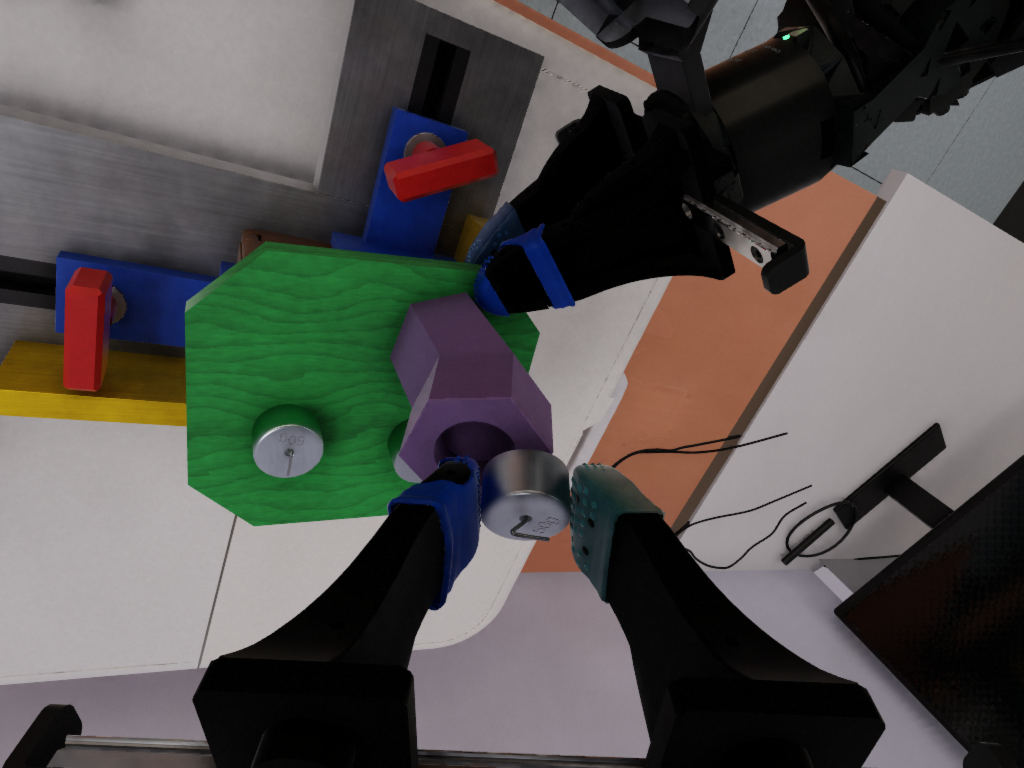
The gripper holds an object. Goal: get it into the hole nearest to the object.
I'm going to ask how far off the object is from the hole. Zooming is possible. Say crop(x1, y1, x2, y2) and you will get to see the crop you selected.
crop(380, 310, 660, 590)
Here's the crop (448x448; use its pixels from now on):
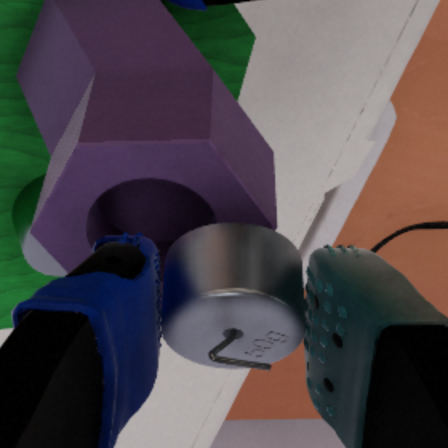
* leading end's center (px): (233, 262)
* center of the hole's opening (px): (152, 231)
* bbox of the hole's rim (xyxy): [86, 178, 219, 281]
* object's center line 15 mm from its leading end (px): (233, 335)
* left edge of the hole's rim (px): (85, 227)
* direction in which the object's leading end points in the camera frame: [0.02, -0.72, 0.69]

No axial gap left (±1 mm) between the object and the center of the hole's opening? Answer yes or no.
no
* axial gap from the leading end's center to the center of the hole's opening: 10.4 mm
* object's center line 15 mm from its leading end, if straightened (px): (232, 322)
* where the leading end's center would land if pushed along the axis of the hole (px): (233, 225)

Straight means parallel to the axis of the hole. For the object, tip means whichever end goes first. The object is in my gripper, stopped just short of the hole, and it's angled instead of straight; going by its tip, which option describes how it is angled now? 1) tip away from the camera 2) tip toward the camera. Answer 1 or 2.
2

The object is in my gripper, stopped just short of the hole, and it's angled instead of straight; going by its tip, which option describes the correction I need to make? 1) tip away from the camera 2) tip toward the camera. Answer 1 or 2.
1

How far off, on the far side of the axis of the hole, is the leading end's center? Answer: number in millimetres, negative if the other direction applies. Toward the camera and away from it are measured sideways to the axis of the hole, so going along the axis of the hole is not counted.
-2.9

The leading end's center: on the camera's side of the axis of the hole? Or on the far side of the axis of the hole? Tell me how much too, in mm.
2.9 mm to the camera's side
